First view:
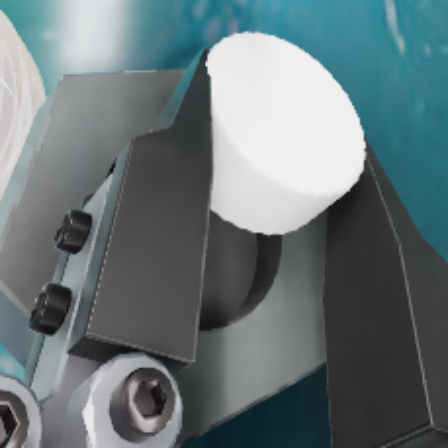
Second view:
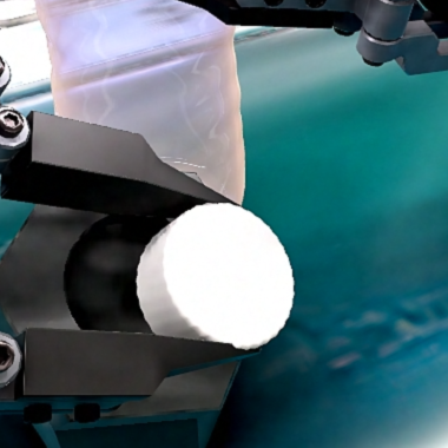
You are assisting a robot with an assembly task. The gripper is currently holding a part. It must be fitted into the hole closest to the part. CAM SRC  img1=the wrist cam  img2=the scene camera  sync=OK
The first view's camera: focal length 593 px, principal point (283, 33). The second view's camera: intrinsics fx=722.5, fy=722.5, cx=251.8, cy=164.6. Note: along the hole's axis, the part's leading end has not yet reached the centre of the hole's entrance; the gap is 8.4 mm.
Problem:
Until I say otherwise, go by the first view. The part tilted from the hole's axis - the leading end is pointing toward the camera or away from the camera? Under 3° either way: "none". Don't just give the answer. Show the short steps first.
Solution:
If it were straight, the part would be seen about 42° from end-on
It's seen about 48° from end-on
Its tail end leans 48 - 42 = 6° away from the camera, so its leading end points toward the camera
Answer: toward
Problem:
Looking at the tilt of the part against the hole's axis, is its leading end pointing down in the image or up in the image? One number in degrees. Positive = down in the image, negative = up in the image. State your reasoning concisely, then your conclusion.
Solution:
Leading end at (248, 147)
10 mm back along its center line: (277, 120)
If it were straight, that would be at (277, 126)
The difference has a component of 5.3 px up in the image
At about 5.27 px/mm, that's 5.3 / 5.27 = 1.0 mm
Its tail end leans asin(1.0 / 10) = 6° that way, so its leading end points down in the image
Answer: 6
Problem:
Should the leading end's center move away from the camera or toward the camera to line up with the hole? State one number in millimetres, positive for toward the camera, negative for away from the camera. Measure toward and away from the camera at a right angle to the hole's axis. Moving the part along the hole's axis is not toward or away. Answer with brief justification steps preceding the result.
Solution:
The first view: leading end at (248, 147), hole at (198, 218)
The second view: leading end at (202, 289), hole at (140, 282)
Let g be the gap along the axis, d the offset away from the first view's camera, and s the offset downward in the first view
s ≈ -5.6 mm
In the first view it looks 15.3 mm out along the axis: 0.57 g + 0.82 d + 0.03 s = 15.3
In the second view it looks 12.2 mm across the axis (down is positive): 0.99 d + 0.12 s = 12.2
Solving: g = 8.4 mm, d = 13.0 mm
Answer: 13.0
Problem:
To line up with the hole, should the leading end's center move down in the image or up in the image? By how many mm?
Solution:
down, 5.6 mm
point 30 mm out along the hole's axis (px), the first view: (291, 156)
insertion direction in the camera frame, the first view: [-0.58, 0.52, 0.62]
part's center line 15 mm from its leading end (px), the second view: (233, 271)
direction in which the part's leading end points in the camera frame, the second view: [-0.54, 0.41, 0.73]
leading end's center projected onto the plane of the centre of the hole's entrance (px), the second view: (190, 298)
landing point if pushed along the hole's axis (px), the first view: (227, 163)
